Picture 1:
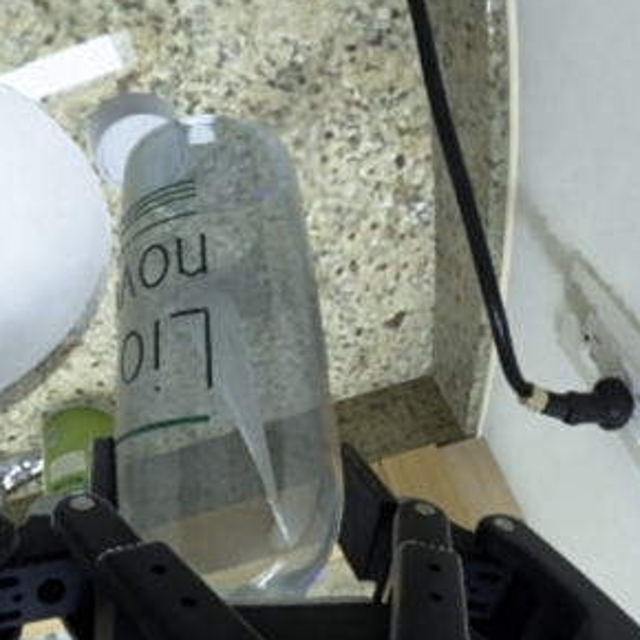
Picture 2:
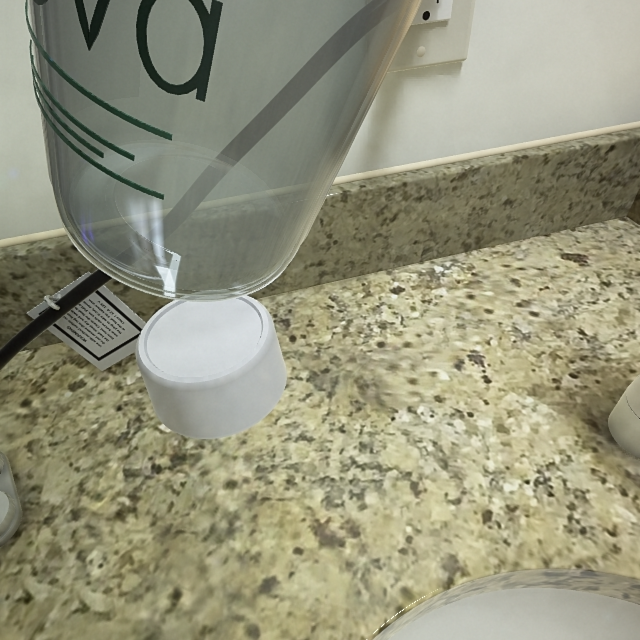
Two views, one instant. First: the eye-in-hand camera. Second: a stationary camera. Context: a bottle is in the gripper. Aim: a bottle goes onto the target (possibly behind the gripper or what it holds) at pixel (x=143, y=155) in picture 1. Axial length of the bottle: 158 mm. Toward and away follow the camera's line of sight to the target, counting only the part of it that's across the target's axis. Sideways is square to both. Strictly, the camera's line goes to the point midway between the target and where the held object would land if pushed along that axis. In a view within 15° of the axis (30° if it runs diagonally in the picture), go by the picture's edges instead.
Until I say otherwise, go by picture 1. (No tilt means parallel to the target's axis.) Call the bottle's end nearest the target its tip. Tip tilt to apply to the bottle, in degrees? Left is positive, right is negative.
+16°
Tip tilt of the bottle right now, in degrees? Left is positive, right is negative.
-16°
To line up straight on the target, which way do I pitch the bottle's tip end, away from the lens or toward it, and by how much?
Away from the lens, 19°
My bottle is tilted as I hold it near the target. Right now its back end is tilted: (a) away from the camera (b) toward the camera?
a
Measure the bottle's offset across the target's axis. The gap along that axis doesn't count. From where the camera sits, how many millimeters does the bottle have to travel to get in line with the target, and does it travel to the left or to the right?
18.2 mm, to the left
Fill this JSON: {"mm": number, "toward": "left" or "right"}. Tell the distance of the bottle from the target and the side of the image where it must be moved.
{"mm": 18.2, "toward": "left"}
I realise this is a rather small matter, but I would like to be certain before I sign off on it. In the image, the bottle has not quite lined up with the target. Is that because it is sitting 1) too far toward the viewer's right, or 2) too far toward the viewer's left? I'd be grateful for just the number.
1
